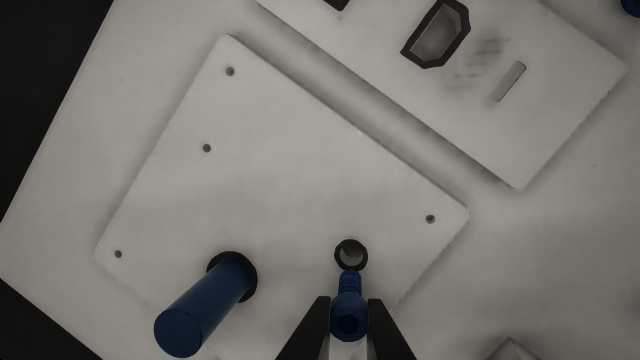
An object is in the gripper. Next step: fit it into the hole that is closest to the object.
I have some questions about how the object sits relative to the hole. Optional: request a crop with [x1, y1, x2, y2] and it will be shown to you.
[290, 220, 400, 330]
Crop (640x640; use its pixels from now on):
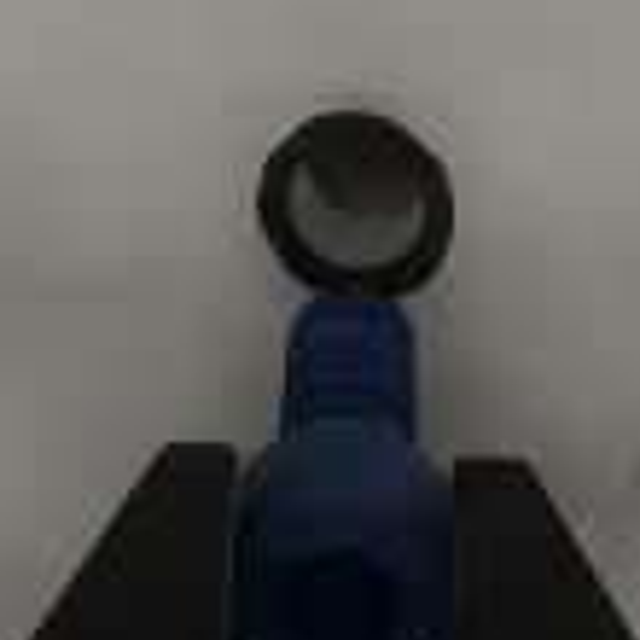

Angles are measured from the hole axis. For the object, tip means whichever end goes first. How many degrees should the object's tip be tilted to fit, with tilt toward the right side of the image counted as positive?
5°

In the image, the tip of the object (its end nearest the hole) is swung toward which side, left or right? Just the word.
left

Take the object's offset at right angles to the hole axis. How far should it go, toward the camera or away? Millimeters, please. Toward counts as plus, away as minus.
+8 mm

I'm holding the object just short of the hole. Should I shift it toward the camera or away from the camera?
I should shift it toward the camera.

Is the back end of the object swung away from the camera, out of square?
Yes

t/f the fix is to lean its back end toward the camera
true

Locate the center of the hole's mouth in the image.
(355, 208)

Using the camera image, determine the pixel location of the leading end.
(351, 340)

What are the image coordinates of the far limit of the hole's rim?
(339, 271)

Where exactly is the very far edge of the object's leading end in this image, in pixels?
(336, 396)

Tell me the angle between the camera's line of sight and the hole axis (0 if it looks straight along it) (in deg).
21°

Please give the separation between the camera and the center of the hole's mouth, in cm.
15.2 cm

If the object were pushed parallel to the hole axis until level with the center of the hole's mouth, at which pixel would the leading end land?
(355, 324)
